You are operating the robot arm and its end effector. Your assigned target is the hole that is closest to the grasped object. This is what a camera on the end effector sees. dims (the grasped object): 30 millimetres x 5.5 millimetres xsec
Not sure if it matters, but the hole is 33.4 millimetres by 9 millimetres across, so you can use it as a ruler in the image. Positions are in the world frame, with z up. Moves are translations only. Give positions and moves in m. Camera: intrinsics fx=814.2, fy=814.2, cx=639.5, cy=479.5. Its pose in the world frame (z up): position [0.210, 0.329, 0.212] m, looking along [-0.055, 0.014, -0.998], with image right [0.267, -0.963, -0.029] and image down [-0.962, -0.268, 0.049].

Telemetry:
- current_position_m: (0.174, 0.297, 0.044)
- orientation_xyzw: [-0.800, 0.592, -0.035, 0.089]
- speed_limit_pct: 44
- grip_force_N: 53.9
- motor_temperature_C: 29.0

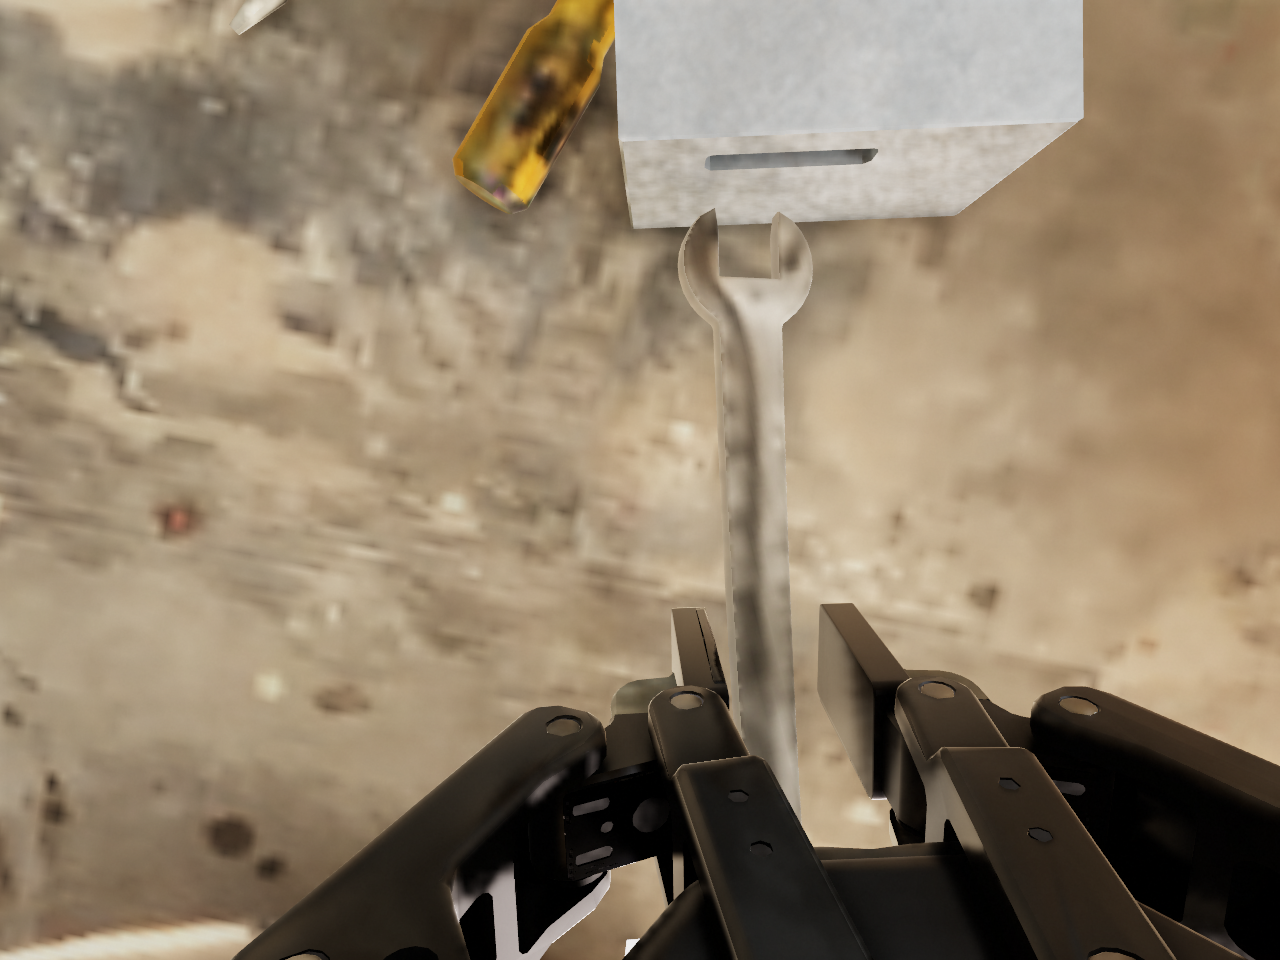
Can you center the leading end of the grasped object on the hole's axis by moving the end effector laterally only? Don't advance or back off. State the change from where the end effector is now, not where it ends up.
(0.002, -0.007, 0.019)
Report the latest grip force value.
53.9 N
